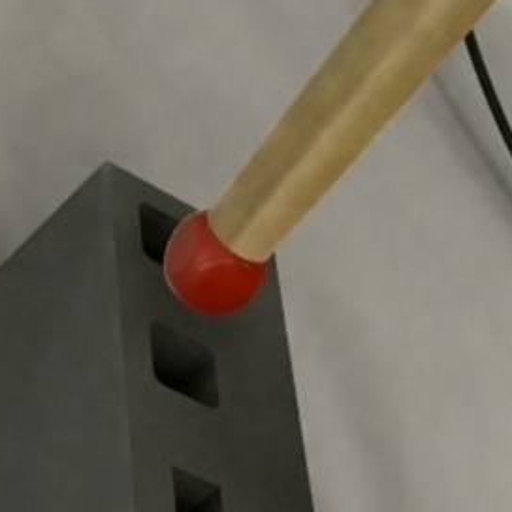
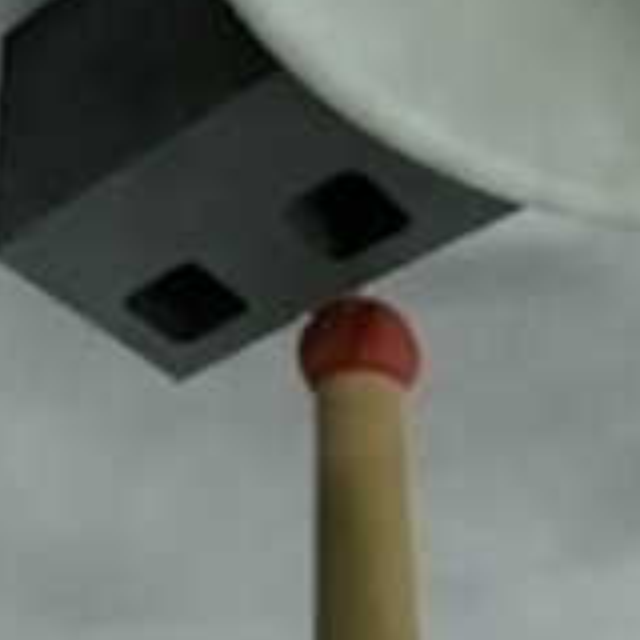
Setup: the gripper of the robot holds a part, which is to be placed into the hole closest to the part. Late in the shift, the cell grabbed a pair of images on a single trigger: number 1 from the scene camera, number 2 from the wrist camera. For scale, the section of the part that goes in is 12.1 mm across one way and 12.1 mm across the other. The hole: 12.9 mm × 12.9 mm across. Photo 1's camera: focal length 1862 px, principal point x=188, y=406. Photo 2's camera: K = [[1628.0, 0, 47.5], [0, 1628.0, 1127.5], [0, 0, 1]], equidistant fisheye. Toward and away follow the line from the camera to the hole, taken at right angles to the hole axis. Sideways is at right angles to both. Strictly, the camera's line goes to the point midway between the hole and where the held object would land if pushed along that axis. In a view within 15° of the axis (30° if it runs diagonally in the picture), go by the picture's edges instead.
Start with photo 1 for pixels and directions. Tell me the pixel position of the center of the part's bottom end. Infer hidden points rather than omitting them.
x=191, y=291
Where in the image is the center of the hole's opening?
x=184, y=364
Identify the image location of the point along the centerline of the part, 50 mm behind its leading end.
x=399, y=38
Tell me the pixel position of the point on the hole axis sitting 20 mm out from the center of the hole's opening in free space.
x=271, y=288
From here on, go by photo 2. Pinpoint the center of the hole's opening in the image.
x=344, y=217
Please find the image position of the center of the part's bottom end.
x=357, y=314
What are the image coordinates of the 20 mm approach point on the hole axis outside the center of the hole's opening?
x=356, y=334
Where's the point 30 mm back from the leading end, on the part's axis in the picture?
x=365, y=525
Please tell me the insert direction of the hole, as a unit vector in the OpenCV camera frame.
[0.03, -0.97, 0.23]
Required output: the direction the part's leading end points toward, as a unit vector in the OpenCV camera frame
[0.04, -0.99, 0.10]
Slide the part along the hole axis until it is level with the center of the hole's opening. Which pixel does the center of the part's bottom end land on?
x=351, y=257
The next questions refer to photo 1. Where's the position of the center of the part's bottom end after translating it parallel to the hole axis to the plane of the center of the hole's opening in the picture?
x=149, y=329
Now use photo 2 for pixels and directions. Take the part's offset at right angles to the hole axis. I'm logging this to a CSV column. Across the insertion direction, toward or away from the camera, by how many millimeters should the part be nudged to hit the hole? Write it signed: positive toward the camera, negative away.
8
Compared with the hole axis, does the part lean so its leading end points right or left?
Right
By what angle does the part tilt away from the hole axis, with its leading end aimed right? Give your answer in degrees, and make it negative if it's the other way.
2.3
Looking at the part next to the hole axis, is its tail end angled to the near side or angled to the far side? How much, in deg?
Far side, 7.4°
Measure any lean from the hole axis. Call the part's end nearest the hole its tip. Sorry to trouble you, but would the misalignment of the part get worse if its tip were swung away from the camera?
No
